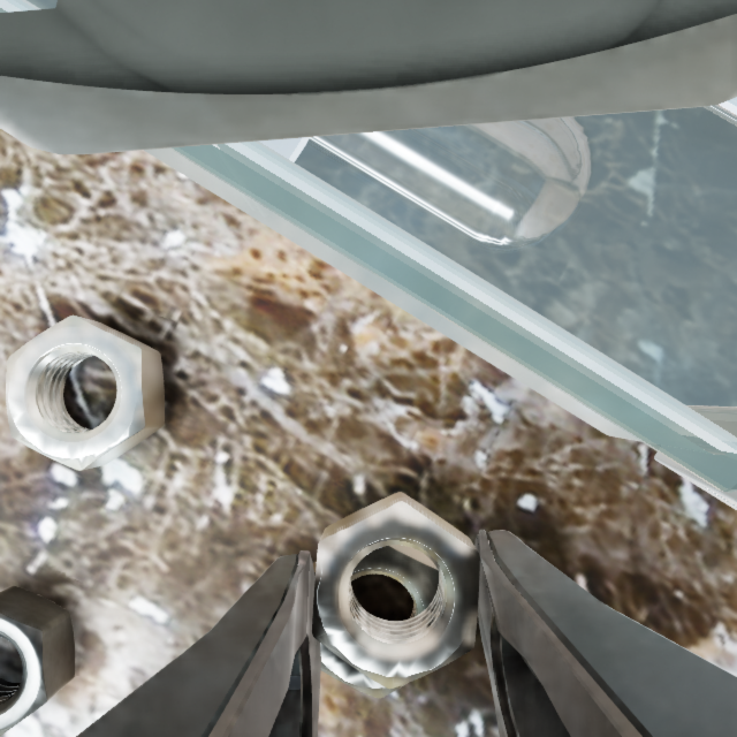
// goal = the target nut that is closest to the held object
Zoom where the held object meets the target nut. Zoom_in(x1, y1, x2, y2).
zoom_in(230, 297, 670, 737)
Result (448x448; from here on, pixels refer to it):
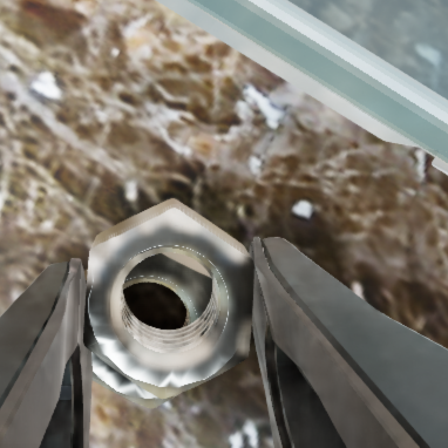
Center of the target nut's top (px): x=146, y=327
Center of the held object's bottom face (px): x=167, y=282
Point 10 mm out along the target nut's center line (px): x=145, y=349
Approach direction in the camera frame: [0.02, 0.05, 1.00]
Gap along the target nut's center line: 3.5 mm
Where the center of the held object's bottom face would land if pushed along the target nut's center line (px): x=166, y=276
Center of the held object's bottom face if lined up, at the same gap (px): x=146, y=335
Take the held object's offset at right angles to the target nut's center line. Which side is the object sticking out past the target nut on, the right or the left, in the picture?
right
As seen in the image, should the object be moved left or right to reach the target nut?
Left
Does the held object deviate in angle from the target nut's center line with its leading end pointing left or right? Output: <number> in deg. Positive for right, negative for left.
0
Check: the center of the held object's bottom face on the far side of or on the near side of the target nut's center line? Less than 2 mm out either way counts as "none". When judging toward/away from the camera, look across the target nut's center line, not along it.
Near side
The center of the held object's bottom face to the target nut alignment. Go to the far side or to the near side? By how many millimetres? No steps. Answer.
Far side, 8.3 mm
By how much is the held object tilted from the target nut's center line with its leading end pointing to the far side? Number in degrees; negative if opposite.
0
